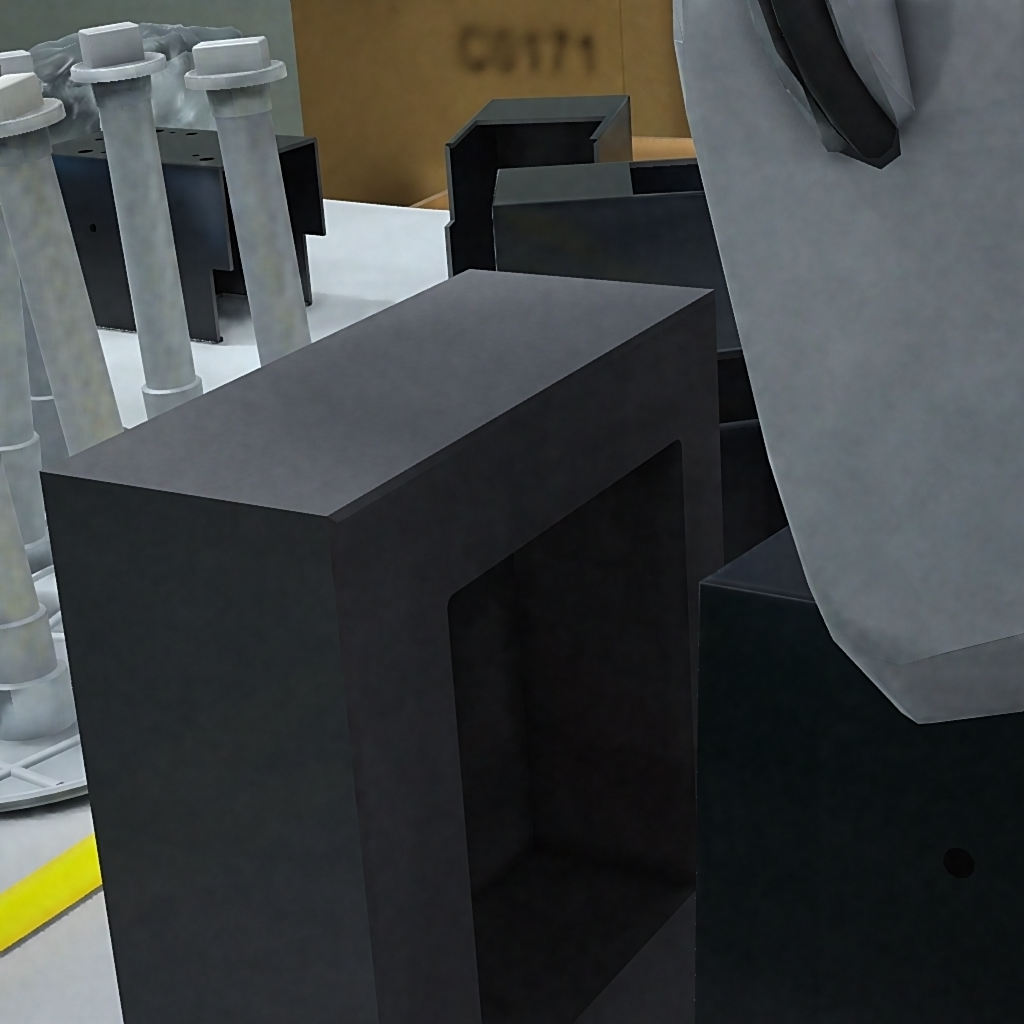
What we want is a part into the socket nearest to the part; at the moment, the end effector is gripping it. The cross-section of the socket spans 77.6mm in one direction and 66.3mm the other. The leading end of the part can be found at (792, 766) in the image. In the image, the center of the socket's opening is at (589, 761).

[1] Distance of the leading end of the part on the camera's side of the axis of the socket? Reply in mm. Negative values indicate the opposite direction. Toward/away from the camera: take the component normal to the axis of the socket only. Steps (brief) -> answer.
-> Leading end at (792, 766), socket at (589, 761)
Gap along the axis ≈ 29.0 mm
Pushed straight in, it lands at (609, 729)
Its miss has a component of 13.7 px further from the camera
Scale that way ≈ 3.06 px/mm
Offset = 13.7 / 3.06 = 4.5 mm
Answer: -4.5
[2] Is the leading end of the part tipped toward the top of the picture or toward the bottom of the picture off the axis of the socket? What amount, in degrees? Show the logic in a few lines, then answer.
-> Leading end at (792, 766)
30 mm back along its center line: (1000, 810)
If it were straight, that would be at (1001, 808)
The difference has a component of 2.4 px toward the bottom of the picture
At about 7.57 px/mm, that's 2.4 / 7.57 = 0.3 mm
Its rear end leans asin(0.3 / 30) = 1° that way, so its leading end points toward the top of the picture
Answer: up, 1°
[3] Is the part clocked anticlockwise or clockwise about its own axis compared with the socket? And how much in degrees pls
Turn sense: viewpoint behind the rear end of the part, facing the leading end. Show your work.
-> Across its leading end, its midline runs from (787, 1001) to (798, 513)
Matched to the socket, that would run from (795, 991) to (789, 520)
So it's rolled about 5° clockwise
Answer: clockwise, 5°
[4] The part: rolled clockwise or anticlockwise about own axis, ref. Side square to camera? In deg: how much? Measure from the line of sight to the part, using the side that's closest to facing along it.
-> anticlockwise, 25°
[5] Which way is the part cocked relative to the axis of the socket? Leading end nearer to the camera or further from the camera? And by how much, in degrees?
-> 0°
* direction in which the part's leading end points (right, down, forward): [-0.86, -0.14, 0.50]
